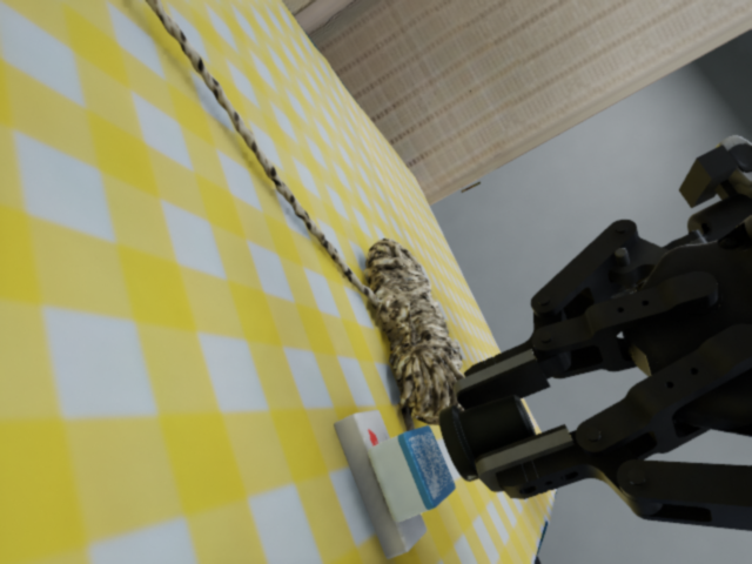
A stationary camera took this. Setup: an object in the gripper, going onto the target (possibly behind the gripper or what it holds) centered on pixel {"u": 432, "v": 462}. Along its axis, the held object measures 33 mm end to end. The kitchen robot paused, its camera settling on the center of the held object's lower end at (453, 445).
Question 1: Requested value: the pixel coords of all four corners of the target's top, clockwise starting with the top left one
(403, 432), (429, 423), (457, 488), (435, 509)

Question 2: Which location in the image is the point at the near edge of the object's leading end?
(445, 448)

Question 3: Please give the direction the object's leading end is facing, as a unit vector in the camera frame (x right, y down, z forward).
[-0.88, 0.42, 0.23]

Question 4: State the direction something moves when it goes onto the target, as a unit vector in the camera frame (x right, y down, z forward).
[-0.86, 0.46, 0.24]

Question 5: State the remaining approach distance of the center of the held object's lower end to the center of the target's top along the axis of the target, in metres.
0.0133 m

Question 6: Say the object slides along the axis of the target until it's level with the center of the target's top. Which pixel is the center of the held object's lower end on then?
(426, 457)

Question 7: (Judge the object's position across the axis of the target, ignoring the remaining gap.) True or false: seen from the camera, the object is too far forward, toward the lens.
True

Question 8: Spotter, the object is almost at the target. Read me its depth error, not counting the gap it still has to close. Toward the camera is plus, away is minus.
+5.8 mm

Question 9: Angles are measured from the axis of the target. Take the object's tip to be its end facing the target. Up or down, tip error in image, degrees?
Up 2°

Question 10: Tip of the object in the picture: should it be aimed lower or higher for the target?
lower

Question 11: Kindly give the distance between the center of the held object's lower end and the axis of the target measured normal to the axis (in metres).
0.0065 m
